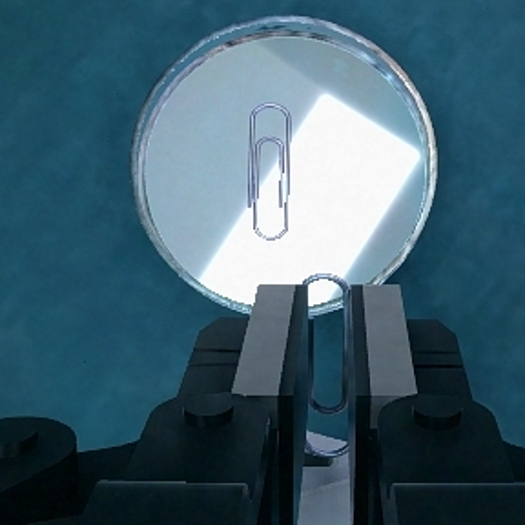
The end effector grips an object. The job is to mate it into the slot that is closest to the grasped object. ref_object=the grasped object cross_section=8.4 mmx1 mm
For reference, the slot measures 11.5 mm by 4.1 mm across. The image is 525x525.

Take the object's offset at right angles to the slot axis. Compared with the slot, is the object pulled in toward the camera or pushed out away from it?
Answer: Pulled in

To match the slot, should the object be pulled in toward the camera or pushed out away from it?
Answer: Pushed out

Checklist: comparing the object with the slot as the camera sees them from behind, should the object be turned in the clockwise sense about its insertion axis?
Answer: No
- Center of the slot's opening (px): (293, 459)
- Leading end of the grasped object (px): (327, 457)
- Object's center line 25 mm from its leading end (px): (327, 297)
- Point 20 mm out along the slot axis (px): (293, 334)
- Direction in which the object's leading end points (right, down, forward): [-0.02, 0.94, 0.34]
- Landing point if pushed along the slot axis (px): (327, 465)
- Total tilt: 0 degrees
